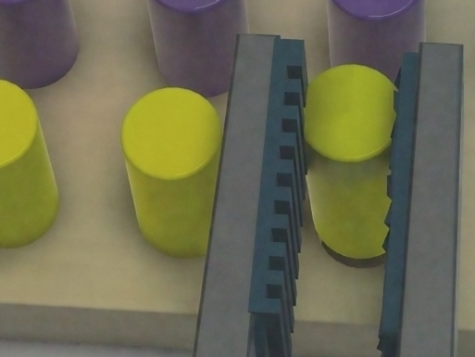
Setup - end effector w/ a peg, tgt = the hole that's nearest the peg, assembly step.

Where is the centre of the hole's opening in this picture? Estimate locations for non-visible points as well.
(363, 223)
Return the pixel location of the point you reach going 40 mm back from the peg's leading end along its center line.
(350, 112)
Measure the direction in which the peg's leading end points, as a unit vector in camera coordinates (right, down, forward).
[0.09, 0.37, 0.93]
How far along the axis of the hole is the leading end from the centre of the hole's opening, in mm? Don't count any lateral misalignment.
2.7 mm
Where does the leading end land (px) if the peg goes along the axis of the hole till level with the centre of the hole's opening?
(362, 220)
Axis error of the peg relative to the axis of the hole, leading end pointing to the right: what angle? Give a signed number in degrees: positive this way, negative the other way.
1
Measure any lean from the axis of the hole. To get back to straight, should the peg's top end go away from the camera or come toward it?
Away
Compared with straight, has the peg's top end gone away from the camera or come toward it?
Toward
